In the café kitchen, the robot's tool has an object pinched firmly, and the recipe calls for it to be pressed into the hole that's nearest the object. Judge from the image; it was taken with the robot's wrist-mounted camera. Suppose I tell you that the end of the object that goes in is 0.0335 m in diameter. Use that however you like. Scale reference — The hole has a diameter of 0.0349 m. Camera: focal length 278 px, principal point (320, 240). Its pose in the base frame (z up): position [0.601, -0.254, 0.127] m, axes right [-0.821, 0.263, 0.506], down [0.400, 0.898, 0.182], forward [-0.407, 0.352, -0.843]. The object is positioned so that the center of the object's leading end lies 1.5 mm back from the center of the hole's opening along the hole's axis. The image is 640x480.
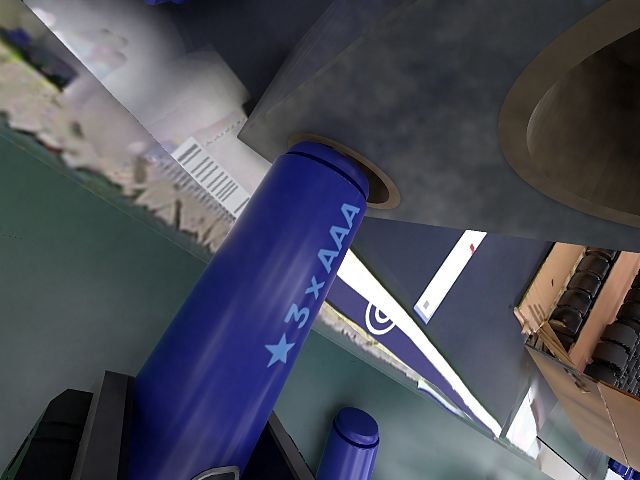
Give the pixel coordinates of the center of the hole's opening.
(342, 175)
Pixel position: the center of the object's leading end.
(331, 168)
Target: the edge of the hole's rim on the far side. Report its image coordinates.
(333, 188)
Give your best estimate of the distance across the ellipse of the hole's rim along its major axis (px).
104 px
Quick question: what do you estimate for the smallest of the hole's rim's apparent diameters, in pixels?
37 px
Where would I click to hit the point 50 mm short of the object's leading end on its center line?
(252, 310)
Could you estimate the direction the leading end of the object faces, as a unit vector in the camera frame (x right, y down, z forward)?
[0.46, -0.87, 0.17]
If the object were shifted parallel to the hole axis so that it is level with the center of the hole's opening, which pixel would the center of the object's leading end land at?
(333, 164)
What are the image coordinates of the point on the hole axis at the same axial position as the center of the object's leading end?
(340, 179)
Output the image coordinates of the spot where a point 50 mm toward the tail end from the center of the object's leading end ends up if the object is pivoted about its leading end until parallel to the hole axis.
(250, 307)
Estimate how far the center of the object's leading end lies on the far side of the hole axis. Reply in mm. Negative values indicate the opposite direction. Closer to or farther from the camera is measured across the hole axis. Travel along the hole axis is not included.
-5.1
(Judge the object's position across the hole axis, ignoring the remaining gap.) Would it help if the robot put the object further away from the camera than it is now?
Yes
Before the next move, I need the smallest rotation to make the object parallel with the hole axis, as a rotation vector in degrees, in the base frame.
[-2, 3, 1]
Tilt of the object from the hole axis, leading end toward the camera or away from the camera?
Away
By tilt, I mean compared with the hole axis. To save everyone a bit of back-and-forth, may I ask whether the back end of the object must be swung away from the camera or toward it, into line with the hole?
Away
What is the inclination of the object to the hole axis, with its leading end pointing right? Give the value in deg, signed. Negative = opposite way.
-1
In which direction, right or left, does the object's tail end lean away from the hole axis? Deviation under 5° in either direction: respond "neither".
neither
